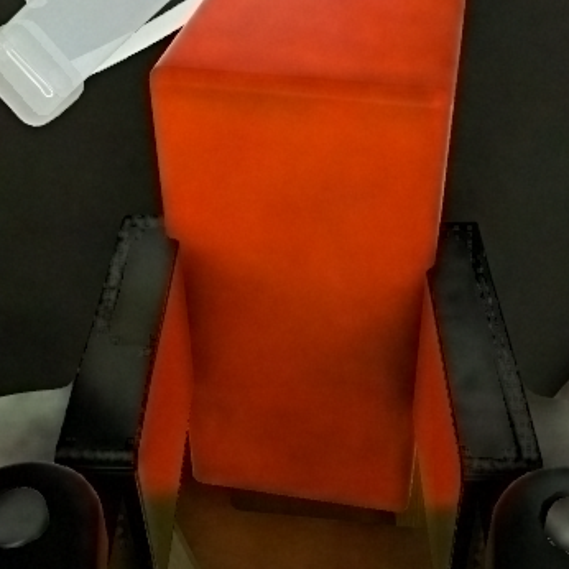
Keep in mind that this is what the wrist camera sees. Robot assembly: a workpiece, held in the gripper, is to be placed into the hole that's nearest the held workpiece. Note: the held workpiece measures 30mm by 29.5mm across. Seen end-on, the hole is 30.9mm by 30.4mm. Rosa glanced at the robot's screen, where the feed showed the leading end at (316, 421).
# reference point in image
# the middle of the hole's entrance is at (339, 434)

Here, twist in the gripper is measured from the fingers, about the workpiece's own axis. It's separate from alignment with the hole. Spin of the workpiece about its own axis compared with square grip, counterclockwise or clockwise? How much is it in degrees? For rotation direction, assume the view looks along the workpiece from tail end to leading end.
Clockwise, 10.1°
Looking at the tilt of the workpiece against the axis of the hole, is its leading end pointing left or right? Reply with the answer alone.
Right
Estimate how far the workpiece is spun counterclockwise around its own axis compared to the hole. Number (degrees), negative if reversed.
-9.9
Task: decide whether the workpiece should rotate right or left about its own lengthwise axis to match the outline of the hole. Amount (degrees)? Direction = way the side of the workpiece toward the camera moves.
Right, 9.9°
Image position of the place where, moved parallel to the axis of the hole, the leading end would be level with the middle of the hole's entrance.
(314, 433)
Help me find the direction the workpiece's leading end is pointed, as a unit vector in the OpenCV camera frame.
[0.01, 0.79, 0.61]
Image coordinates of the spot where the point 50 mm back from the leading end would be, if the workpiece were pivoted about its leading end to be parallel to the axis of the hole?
(377, 120)
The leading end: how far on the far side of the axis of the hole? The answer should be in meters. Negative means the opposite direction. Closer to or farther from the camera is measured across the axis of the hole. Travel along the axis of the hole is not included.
-0.0008
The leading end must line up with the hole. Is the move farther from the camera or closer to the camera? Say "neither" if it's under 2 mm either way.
neither
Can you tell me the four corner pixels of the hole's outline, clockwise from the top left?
(244, 353), (430, 373), (451, 530), (229, 509)
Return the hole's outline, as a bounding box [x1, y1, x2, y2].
[229, 353, 451, 530]
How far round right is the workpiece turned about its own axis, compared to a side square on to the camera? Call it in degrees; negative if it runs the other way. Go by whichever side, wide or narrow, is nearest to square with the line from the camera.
-9.5
